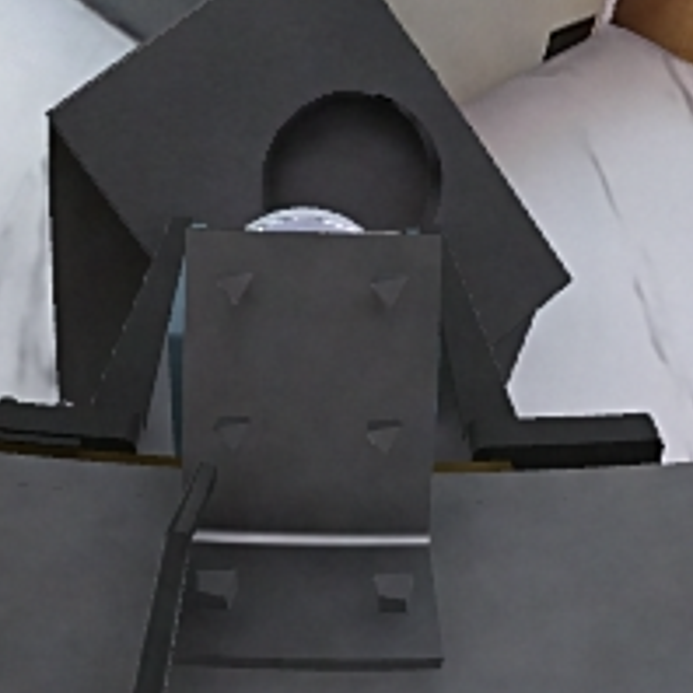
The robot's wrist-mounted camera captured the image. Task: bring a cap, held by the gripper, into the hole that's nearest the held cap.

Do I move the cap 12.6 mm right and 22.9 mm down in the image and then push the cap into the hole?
Not yet. That move goes the wrong way. Tilt the cap's back end 11 degrees right, pivoting on its leading end. Shift the cap 12.6 mm right and 22.9 mm up in the image. Then push it straight in.
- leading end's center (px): (302, 298)
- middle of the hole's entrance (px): (353, 184)
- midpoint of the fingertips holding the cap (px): (304, 288)
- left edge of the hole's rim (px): (260, 186)
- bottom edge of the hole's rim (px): (353, 276)
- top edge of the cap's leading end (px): (302, 207)
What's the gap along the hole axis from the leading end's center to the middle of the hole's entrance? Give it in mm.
Can't tell exactly at this size: roughly 0 to 11 mm. A closer look would settle it.
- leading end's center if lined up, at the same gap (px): (362, 187)
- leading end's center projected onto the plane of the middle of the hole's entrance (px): (296, 291)
